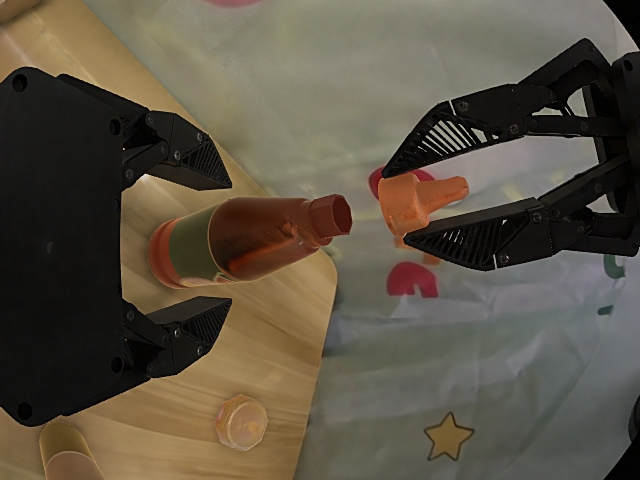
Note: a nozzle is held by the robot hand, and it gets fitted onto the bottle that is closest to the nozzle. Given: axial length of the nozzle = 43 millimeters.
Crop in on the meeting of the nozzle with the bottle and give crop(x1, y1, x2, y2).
crop(330, 100, 540, 310)
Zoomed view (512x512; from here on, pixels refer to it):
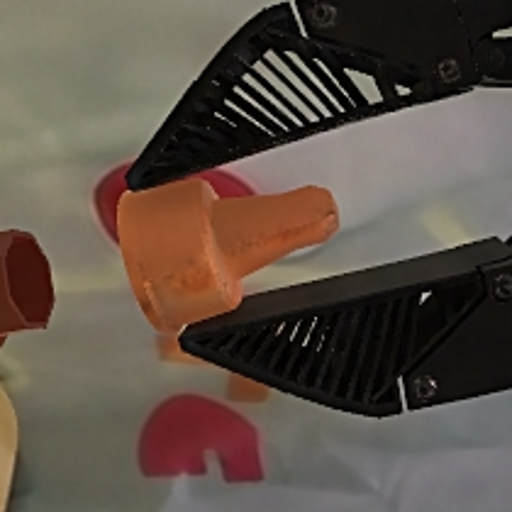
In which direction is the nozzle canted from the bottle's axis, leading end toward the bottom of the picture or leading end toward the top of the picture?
Down
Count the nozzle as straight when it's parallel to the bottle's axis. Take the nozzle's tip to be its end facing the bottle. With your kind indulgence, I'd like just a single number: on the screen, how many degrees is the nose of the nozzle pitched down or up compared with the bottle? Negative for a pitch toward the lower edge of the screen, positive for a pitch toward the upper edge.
-4°
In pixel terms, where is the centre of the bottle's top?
[29, 279]
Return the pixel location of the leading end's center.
[147, 262]
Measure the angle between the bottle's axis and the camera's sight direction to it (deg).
62 degrees
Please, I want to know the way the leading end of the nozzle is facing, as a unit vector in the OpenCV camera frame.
[-0.82, 0.22, 0.53]
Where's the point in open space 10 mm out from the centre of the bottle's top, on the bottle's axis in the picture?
[67, 271]
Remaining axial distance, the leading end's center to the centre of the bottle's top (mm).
29 mm
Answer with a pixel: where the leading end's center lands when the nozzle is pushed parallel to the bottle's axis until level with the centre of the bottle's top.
[32, 287]
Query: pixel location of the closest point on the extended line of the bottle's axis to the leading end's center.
[145, 254]
